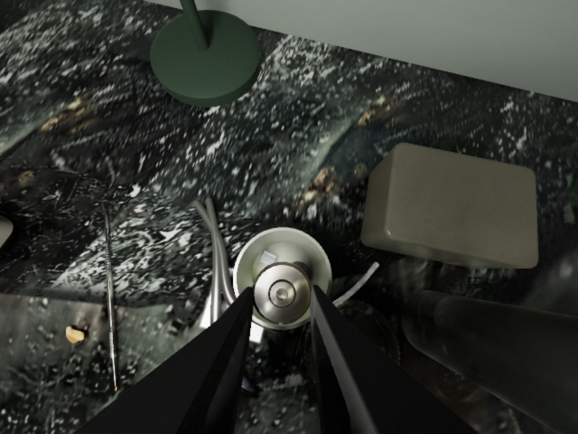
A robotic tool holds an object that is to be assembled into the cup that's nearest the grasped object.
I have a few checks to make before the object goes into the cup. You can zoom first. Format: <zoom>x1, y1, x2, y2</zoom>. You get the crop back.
<zoom>200, 210, 410, 420</zoom>
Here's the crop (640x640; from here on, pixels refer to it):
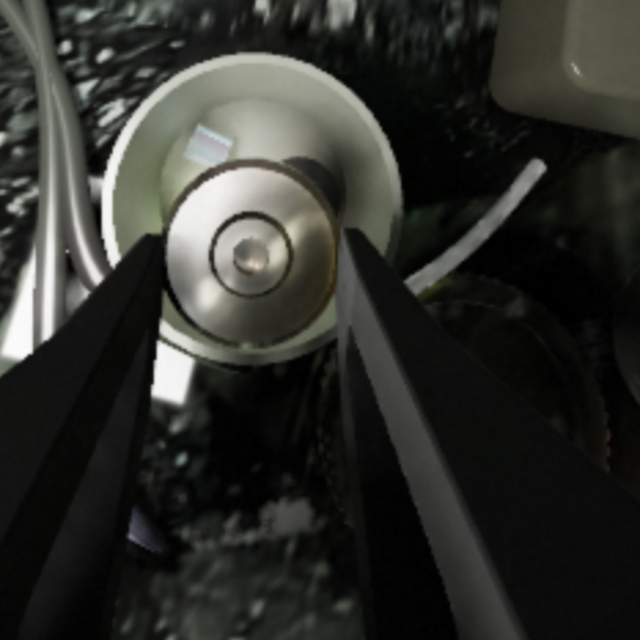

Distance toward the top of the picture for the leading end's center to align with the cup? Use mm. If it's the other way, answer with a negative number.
7.1

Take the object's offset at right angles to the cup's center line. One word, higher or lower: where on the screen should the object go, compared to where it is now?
higher

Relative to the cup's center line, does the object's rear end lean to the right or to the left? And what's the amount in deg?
0 degrees
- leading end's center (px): (251, 247)
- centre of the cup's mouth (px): (253, 201)
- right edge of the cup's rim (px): (393, 201)
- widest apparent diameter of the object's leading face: 184 px
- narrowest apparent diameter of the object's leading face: 177 px
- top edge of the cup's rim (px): (253, 62)
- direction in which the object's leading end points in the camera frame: [-0.02, 0.12, 0.99]
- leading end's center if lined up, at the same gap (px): (253, 205)
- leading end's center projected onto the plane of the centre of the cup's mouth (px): (251, 238)
